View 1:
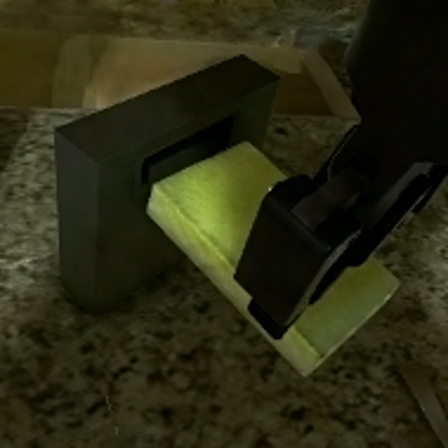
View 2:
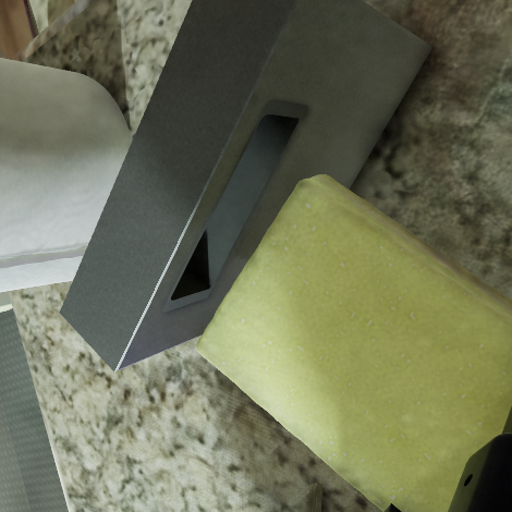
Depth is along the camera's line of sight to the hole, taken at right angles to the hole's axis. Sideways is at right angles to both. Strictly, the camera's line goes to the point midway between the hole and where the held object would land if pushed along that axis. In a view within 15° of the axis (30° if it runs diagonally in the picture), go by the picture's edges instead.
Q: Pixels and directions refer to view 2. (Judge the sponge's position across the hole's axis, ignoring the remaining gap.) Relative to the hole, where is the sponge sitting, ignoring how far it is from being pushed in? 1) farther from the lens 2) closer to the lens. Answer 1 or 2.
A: 1
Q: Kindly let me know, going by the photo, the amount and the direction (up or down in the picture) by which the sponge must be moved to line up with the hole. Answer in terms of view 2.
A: Up, 8.5 mm
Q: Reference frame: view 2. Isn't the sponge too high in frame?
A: No
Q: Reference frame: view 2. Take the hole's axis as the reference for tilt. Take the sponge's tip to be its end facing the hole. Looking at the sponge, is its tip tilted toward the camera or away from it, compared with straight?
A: toward
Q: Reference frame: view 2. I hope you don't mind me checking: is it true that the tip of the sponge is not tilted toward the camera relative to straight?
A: No
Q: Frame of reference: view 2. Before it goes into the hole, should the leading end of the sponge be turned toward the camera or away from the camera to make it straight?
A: away
